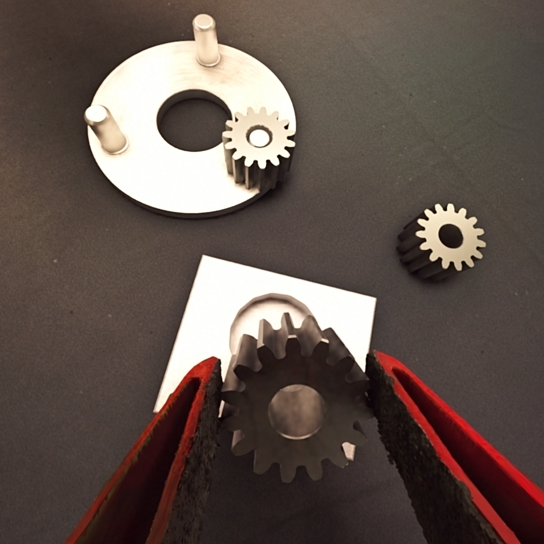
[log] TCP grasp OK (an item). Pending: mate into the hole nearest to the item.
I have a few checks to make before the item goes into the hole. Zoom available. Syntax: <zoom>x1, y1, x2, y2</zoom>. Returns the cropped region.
<zoom>150, 230, 390, 470</zoom>
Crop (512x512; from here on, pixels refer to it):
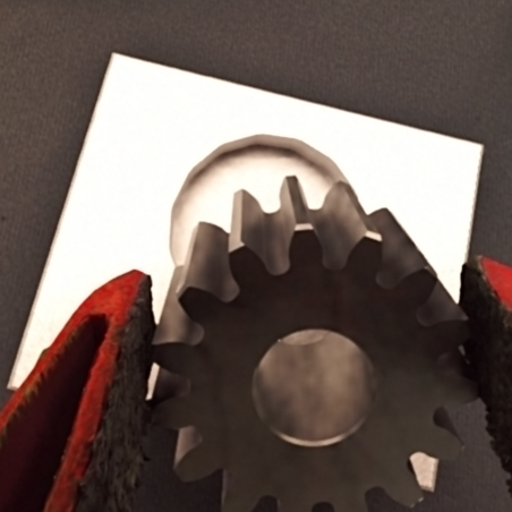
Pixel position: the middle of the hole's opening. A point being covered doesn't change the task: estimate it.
[267, 230]
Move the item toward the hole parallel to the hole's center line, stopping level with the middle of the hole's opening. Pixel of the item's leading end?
[275, 290]
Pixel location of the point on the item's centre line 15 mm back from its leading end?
[307, 346]
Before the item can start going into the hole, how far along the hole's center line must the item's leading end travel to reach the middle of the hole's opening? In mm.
Unclear when looking along the axis: about 28 to 44 mm. A look from the side would help.
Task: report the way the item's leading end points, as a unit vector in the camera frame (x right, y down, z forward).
[-0.02, -0.12, 0.99]
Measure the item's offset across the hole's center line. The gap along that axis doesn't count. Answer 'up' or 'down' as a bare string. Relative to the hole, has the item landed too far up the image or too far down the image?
down
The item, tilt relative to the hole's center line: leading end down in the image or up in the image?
up
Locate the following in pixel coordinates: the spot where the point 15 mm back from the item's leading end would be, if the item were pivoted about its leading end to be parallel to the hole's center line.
[312, 305]
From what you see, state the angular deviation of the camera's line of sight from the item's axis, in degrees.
25.0
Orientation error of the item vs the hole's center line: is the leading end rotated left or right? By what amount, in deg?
2.9 degrees right
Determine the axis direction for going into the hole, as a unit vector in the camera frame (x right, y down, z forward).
[-0.07, 0.26, 0.96]
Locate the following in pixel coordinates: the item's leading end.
[299, 299]
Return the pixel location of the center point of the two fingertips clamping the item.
[305, 322]
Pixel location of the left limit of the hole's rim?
[167, 230]
